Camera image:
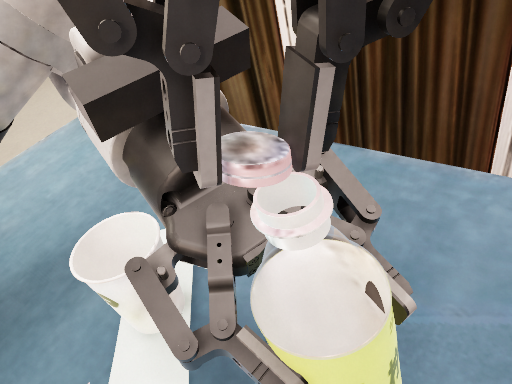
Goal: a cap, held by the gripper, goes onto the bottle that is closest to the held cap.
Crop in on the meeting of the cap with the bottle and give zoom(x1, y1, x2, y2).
zoom(170, 60, 370, 260)
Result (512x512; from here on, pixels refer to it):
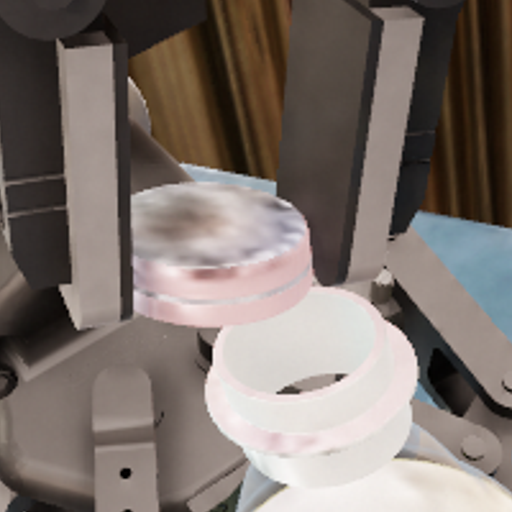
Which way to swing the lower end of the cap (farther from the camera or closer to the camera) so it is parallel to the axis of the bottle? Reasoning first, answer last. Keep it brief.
If it were straight, the cap would be seen about 54° from end-on
It's seen about 62° from end-on
Its tail end leans 62 - 54 = 8° farther from the camera, so its lower end points closer to the camera
=> Farther
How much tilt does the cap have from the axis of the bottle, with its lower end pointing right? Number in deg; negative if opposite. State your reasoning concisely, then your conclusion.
Lower end at [209, 275]
10 mm back along its center line: [209, 208]
If it were straight, that would be at [192, 215]
The difference has a component of 18.6 px right
At about 7.59 px/mm, that's 18.6 / 7.59 = 2.5 mm
Its tail end leans asin(2.5 / 10) = 14° that way, so its lower end points left
=> -14
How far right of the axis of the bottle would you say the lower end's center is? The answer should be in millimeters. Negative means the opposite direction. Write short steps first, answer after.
Lower end at [209, 275], bottle at [297, 339]
Gap along the axis ≈ 12.1 mm
Pushed straight on, it lands at [227, 340]
Its miss has a component of 68.4 px left
Scale that way ≈ 7.0 px/mm
Offset = 68.4 / 7.0 = 9.8 mm
=> -9.8
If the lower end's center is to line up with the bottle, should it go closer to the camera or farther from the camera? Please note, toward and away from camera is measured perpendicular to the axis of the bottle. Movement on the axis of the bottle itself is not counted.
Closer
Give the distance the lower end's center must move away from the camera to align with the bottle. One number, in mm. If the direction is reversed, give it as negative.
-3.6
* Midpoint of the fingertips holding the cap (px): [211, 228]
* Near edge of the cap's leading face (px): [222, 327]
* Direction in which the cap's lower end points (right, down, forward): [-0.02, 0.85, 0.52]
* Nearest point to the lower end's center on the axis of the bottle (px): [282, 272]
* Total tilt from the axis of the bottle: 16°
